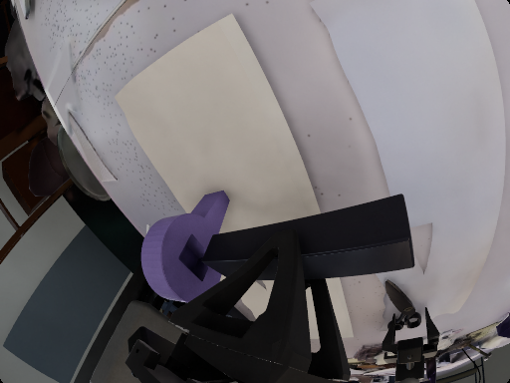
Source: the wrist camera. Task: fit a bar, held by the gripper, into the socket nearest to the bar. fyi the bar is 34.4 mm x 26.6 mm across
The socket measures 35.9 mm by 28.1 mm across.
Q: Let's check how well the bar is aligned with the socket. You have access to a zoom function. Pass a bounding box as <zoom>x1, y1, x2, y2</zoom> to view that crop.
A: <zoom>130, 150, 360, 380</zoom>
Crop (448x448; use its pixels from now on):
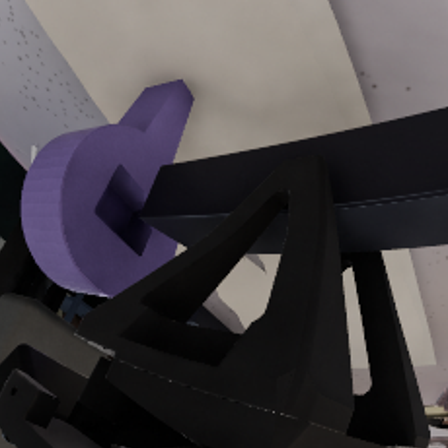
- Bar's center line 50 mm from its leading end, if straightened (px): [283, 202]
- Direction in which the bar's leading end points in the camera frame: [-0.75, 0.25, 0.61]
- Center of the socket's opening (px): [130, 211]
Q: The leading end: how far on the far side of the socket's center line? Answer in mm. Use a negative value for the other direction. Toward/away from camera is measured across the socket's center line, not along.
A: +7.5
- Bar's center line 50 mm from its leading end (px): [266, 203]
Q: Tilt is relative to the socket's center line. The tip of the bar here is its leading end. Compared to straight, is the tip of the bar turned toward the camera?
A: No
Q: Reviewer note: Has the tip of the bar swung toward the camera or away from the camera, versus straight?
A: The tip has swung 14° away from the camera.
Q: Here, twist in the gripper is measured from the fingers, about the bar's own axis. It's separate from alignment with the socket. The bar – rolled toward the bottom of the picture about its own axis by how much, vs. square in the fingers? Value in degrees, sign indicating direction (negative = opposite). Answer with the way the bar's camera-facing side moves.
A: +8
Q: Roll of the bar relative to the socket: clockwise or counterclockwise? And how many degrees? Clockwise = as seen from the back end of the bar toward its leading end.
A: Counterclockwise, 8 degrees
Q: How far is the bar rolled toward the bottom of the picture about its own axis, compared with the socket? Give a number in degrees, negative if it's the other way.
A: +8
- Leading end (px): [176, 209]
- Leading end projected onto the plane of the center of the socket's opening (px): [140, 211]
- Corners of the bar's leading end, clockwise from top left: [159, 164], [211, 202], [193, 252], [136, 218]
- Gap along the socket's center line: 20.9 mm
